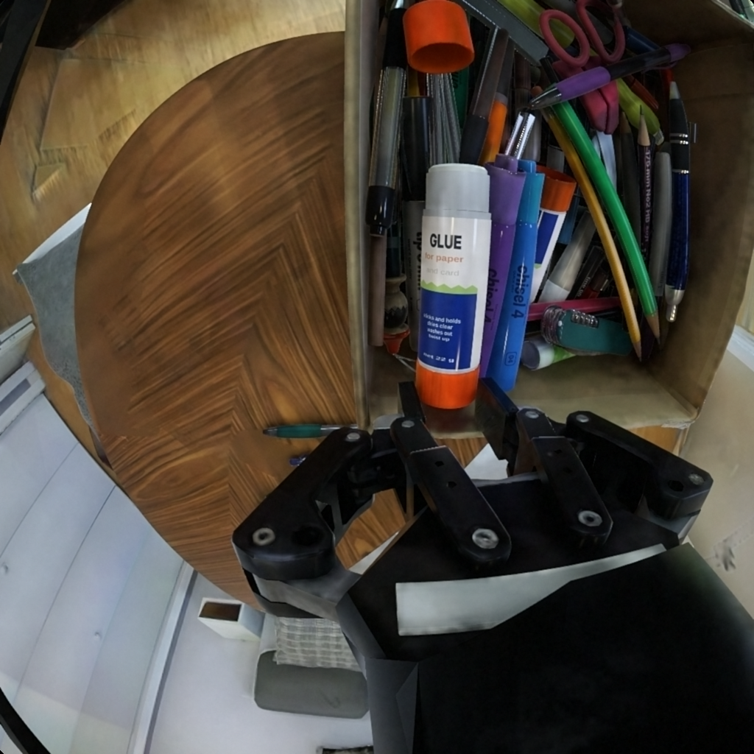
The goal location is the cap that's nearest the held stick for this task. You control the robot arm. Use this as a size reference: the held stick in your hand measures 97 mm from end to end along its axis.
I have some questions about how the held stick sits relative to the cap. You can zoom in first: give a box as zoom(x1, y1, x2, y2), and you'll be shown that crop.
zoom(270, 0, 680, 410)
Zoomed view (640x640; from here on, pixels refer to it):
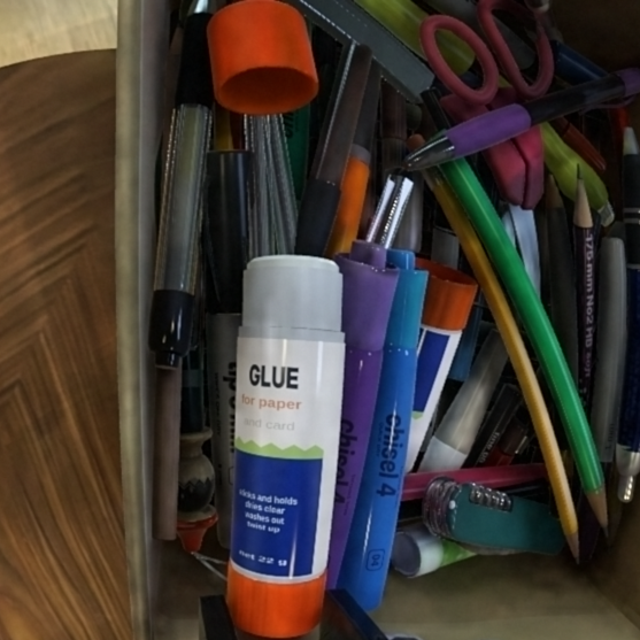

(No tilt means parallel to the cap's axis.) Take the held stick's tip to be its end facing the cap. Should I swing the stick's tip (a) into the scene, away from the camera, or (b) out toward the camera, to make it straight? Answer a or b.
a

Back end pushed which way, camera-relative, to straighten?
Toward the camera.
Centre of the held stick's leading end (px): (292, 261)
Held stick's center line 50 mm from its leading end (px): (289, 457)
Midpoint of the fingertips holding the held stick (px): (271, 622)
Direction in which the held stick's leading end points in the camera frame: [-0.01, -0.92, -0.40]
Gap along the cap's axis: 52.0 mm
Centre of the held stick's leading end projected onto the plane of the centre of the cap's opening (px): (267, 91)
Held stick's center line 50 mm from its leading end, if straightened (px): (309, 460)
